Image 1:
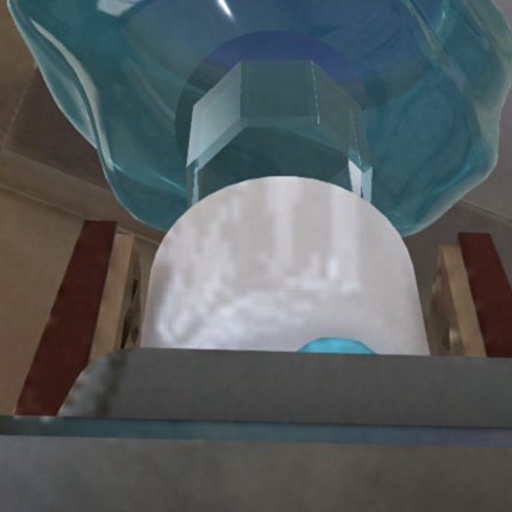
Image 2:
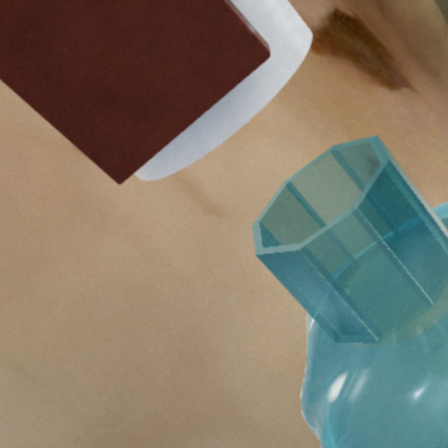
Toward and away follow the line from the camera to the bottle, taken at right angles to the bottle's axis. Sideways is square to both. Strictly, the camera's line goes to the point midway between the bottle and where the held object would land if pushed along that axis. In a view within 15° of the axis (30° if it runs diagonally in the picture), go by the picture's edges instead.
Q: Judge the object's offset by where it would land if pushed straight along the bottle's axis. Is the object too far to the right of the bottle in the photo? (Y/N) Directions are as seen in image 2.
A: N
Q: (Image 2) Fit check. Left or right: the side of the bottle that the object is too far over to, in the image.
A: Left
